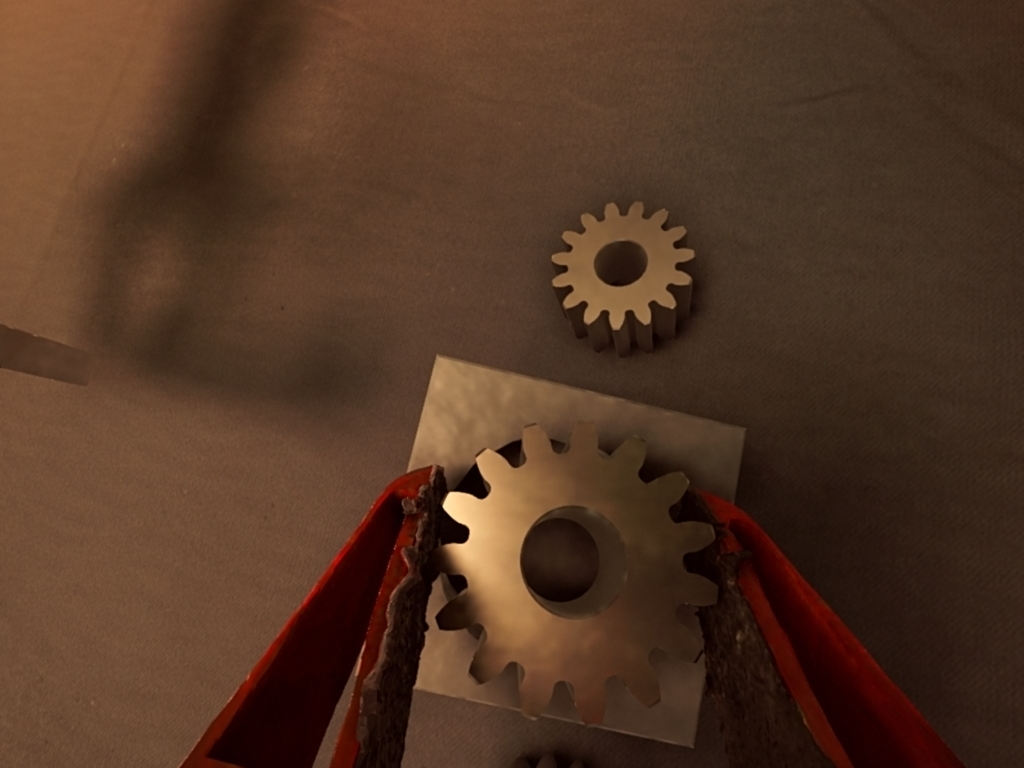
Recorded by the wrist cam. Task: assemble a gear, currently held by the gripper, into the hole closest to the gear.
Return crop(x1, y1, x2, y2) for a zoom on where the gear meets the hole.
crop(320, 288, 800, 768)
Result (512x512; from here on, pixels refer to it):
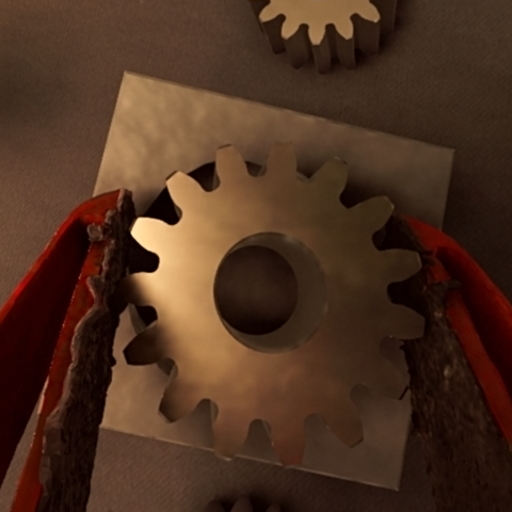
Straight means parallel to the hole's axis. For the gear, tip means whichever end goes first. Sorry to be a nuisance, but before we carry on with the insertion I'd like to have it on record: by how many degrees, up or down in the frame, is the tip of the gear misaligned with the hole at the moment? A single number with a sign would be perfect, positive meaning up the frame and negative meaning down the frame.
-10°
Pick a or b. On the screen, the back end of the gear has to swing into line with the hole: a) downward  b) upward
a
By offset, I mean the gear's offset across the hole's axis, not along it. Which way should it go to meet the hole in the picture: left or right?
Left
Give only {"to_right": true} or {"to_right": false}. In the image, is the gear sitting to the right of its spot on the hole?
{"to_right": true}
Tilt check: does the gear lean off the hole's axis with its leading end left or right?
right
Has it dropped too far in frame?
Yes
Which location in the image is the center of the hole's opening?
(244, 276)
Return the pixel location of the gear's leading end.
(255, 289)
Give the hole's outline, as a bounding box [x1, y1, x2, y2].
[125, 158, 359, 402]
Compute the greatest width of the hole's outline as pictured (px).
244
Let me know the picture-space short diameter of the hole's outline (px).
234
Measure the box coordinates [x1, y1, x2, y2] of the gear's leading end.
[136, 170, 374, 422]
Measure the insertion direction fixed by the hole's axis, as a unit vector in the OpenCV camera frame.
[-0.08, 0.13, 0.99]
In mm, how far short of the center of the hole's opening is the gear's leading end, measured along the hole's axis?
Hard to tell from nearly end-on: about 0 to 6 mm. A side view would help.
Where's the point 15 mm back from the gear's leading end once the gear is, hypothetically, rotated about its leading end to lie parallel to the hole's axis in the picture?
(271, 307)
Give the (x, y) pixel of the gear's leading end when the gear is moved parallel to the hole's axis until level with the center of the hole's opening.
(251, 285)
